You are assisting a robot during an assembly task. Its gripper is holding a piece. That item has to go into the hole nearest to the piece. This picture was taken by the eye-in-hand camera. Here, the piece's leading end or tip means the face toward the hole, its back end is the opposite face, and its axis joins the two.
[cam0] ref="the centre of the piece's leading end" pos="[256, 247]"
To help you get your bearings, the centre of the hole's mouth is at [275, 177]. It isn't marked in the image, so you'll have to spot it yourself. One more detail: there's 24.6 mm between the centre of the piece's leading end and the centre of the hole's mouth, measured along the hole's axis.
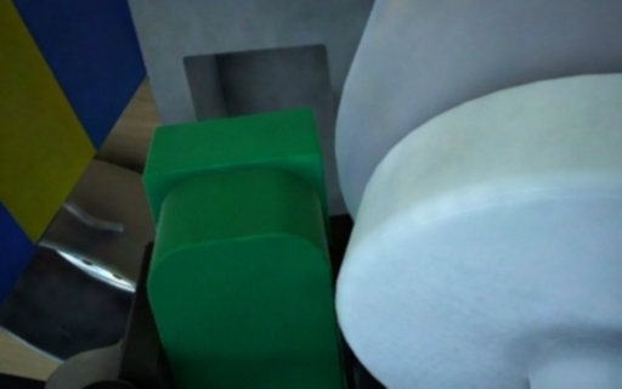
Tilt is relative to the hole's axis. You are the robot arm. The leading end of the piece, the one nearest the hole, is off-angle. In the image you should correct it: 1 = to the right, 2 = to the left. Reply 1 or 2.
1
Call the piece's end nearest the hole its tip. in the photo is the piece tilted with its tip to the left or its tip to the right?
left
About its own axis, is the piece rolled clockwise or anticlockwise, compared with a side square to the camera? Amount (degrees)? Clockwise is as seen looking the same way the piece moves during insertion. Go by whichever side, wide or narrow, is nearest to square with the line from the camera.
7 deg anticlockwise
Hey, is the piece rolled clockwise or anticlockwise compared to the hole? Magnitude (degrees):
2 deg clockwise
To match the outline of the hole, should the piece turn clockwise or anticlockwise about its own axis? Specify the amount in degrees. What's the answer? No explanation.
2 deg anticlockwise
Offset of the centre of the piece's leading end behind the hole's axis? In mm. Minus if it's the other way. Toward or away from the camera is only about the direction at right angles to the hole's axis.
3.6
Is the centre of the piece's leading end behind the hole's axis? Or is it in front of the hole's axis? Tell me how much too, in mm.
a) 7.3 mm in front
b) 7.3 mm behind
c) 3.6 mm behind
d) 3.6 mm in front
c
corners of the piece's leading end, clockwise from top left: [153, 127], [313, 106], [339, 343], [211, 360]
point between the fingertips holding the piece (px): [256, 266]
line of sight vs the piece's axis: 36 deg
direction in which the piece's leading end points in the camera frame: [-0.08, -0.52, 0.85]
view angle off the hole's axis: 31 deg
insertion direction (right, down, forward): [0.13, -0.51, 0.85]
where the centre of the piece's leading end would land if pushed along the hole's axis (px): [275, 190]
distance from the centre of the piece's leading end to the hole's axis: 3.8 mm
